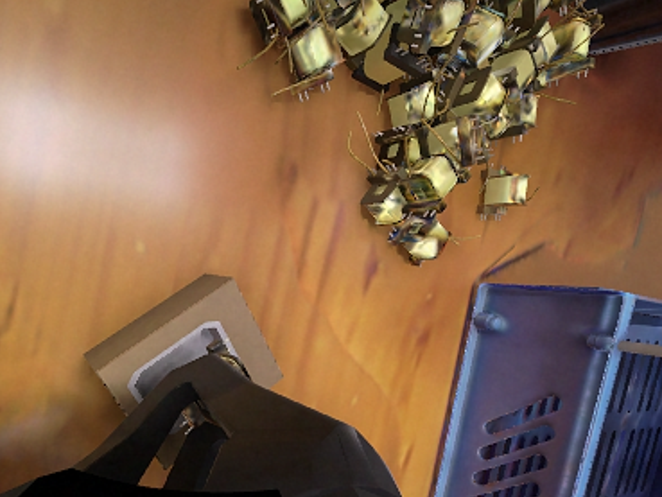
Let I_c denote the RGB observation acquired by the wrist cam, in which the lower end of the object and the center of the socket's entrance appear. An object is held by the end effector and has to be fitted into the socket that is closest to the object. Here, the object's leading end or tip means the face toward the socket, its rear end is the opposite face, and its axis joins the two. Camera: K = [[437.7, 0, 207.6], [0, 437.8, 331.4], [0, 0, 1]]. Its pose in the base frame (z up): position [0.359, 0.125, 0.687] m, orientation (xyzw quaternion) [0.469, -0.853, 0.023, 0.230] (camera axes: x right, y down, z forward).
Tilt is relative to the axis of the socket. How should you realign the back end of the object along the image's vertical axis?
Tilt it down
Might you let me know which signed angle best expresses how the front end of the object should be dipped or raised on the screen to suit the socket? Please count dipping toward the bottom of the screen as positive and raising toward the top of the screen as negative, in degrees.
-5°
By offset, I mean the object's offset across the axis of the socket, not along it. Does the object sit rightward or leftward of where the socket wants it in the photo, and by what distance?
Leftward, 1 mm
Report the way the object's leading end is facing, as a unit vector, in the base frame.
[-0.01, 0.17, -0.99]
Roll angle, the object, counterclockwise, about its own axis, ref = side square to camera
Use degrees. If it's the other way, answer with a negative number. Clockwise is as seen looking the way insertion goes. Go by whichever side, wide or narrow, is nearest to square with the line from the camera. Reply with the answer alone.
-35
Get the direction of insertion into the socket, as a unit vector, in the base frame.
[0.00, 0.00, -1.00]
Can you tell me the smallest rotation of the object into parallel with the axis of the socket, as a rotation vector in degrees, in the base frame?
[-10, 0, 0]
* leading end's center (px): x=203, y=384
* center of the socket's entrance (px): x=190, y=378
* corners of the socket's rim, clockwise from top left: x=130, y=379, x=212, y=322, x=243, y=376, x=167, y=434
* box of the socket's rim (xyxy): [130, 322, 243, 434]
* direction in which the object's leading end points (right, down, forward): [-0.54, -0.07, 0.84]
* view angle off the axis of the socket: 28°
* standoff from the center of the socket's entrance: 14 mm
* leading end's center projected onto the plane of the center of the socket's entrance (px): x=185, y=371
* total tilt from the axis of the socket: 10°
